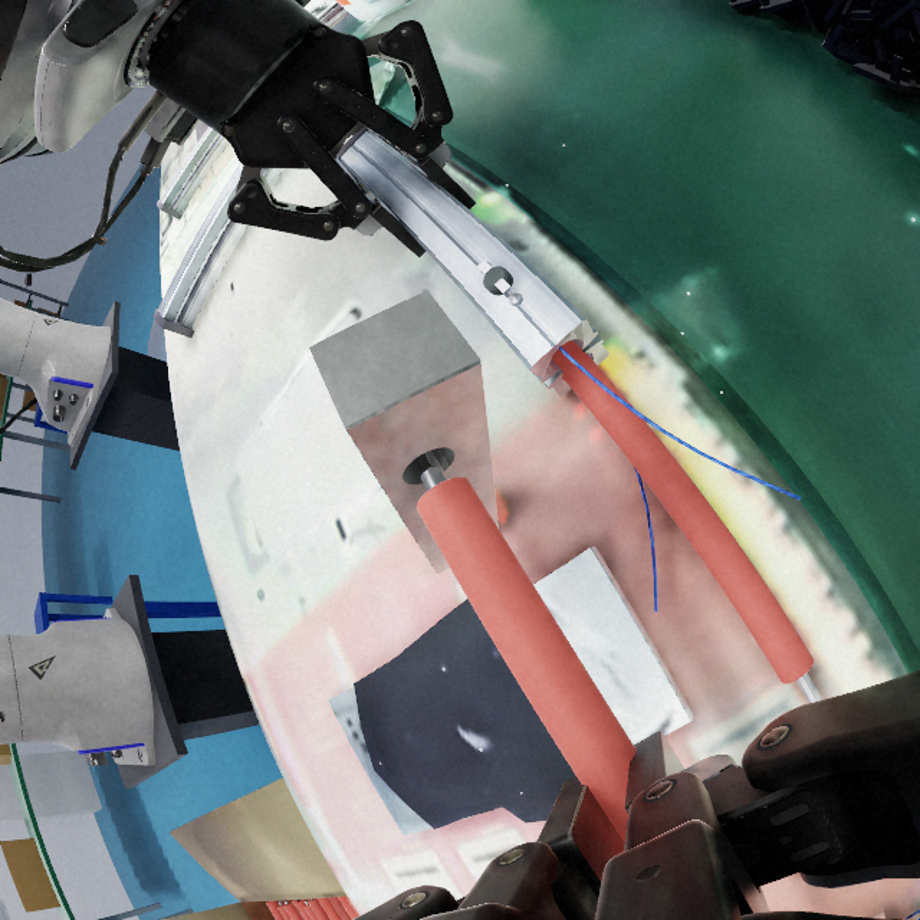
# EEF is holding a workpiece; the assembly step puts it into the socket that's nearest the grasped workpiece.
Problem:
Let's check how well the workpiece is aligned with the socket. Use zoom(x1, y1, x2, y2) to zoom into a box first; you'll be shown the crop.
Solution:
zoom(300, 360, 590, 650)
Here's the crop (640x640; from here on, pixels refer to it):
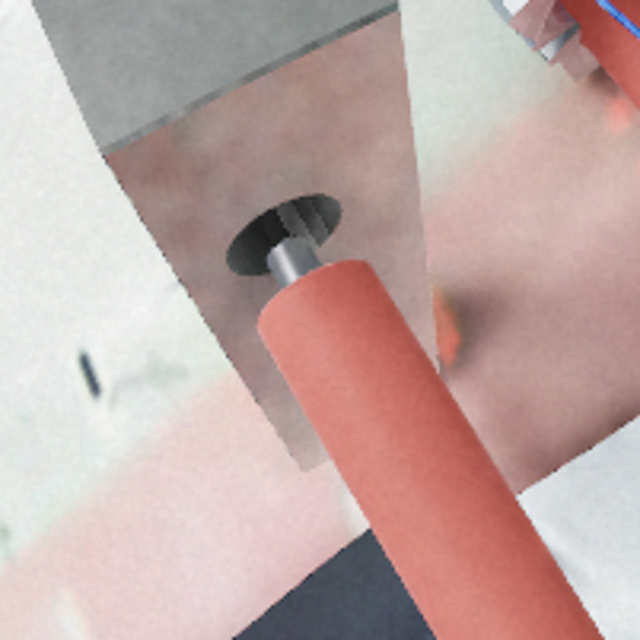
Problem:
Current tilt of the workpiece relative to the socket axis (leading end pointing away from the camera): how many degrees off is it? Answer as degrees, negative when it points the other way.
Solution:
-5
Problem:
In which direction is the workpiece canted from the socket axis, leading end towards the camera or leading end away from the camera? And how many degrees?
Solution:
5 deg towards
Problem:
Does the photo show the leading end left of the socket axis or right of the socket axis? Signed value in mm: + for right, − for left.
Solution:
-0.7
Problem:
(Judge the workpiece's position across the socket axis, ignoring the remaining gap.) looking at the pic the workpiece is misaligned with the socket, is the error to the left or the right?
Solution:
to the left
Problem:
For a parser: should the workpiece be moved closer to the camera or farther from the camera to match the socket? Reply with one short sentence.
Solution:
It should be moved farther from the camera.
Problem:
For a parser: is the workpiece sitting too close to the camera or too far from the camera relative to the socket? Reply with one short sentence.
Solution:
It is too close to the camera.
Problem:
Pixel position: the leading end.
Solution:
x=284, y=246
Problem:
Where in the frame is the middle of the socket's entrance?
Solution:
x=284, y=236
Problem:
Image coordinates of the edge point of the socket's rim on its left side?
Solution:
x=228, y=268
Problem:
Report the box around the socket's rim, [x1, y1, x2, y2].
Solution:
[225, 194, 342, 275]
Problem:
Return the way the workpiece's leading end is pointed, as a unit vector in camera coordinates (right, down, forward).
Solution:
[-0.49, -0.79, 0.37]
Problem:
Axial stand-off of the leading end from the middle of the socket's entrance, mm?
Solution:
3.4 mm
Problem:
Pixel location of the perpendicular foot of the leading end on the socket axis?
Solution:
x=297, y=258
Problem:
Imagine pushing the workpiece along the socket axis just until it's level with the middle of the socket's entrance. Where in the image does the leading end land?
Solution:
x=271, y=224
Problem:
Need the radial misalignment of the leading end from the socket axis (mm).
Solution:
4.4
